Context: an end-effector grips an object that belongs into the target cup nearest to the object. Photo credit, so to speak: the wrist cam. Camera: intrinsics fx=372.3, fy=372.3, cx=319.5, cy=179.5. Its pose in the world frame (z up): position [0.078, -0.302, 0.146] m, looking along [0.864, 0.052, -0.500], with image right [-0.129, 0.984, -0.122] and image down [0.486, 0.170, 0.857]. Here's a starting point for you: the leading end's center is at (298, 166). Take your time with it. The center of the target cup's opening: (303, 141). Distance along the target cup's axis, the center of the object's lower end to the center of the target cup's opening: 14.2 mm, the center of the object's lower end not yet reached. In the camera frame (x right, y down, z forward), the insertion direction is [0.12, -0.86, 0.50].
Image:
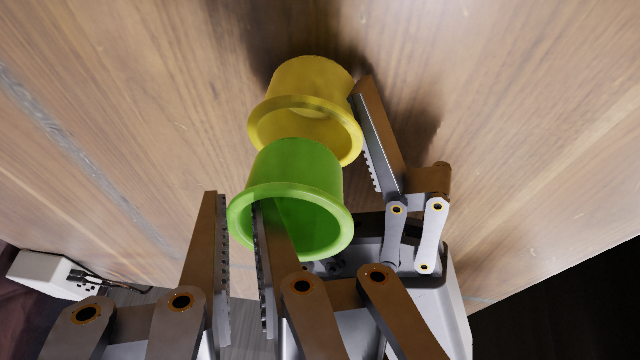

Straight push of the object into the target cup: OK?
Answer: No. Tilt the object's tail end 11° to the far side, pivoting on its leading end. Then guide it straight in.
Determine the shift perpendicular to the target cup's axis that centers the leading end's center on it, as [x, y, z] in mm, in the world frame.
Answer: [-0.4, 0.3, 0.0]
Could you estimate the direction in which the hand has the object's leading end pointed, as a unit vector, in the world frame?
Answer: [0.20, -0.02, -0.98]
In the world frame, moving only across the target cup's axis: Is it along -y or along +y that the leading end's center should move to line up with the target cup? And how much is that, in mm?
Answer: +y, 0.3 mm
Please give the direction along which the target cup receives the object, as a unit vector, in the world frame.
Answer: [0.00, 0.00, -1.00]
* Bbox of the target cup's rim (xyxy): [256, 108, 351, 166]
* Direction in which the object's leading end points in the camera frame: [0.07, -0.75, 0.66]
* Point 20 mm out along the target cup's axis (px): (297, 177)
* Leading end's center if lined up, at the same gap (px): (299, 166)
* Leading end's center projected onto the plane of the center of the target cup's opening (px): (303, 141)
